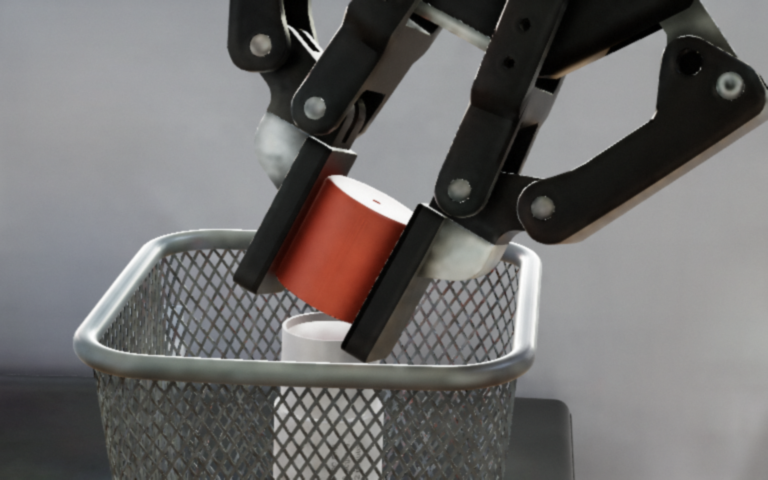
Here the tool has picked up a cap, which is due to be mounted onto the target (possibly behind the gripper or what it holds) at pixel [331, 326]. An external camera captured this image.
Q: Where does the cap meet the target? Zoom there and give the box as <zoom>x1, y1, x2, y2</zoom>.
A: <zoom>210, 180, 460, 430</zoom>
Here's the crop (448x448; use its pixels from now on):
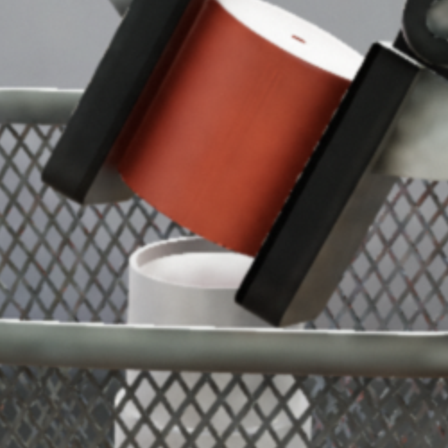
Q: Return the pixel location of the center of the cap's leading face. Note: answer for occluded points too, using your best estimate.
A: (207, 211)
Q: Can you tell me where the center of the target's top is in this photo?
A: (217, 261)
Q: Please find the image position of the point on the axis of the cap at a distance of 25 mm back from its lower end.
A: (296, 44)
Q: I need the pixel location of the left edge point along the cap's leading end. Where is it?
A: (115, 165)
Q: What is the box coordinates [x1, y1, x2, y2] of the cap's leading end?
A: [115, 158, 298, 265]
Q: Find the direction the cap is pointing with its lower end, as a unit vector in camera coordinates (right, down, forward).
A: [-0.46, 0.86, 0.21]
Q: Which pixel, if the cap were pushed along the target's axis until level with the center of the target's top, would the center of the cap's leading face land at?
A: (206, 266)
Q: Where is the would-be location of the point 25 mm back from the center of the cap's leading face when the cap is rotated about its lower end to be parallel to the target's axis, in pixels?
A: (211, 23)
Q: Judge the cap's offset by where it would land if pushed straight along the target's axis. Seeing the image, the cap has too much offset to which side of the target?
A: The left
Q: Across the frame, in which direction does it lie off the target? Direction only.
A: left
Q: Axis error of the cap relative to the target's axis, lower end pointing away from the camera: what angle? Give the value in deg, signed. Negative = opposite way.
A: -1
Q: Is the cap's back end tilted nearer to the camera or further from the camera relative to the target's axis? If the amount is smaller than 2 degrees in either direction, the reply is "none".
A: none
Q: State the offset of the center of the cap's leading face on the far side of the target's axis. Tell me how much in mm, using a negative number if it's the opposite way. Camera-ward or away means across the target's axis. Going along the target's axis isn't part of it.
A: -2
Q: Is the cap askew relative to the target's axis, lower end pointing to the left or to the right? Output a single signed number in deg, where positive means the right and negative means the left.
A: -26
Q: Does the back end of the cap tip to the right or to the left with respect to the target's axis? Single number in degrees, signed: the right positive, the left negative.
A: 26
